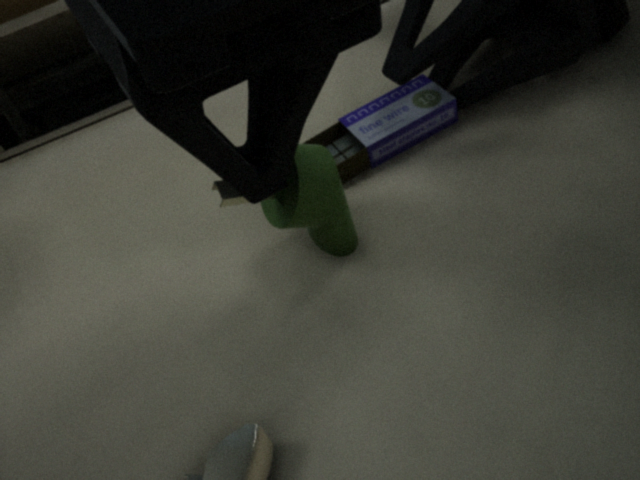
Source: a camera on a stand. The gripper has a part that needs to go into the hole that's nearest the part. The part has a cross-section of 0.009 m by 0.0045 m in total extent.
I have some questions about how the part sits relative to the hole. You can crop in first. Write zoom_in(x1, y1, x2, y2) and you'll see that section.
zoom_in(170, 120, 300, 250)
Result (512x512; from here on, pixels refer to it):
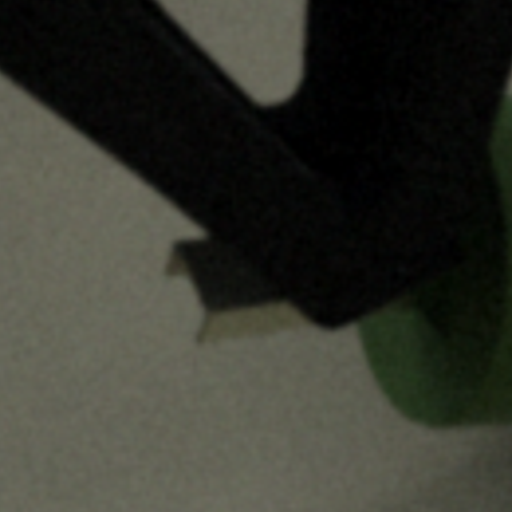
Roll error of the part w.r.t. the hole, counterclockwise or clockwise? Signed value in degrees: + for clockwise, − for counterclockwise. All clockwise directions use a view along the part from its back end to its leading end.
17
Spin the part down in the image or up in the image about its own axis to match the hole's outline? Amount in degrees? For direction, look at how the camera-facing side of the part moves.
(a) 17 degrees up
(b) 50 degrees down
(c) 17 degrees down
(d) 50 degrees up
a
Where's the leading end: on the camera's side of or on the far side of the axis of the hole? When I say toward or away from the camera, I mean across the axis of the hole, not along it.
Camera's side
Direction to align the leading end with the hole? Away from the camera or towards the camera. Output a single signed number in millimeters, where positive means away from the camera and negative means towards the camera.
2.9
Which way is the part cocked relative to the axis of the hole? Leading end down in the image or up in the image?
Up
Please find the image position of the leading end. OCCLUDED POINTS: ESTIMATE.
(415, 259)
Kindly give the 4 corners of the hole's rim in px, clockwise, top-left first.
(407, 183), (466, 256), (442, 339), (385, 265)
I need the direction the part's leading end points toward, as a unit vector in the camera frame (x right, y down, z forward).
[0.83, -0.17, 0.53]
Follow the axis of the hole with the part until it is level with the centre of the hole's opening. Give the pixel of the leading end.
(438, 259)
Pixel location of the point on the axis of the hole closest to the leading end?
(401, 260)
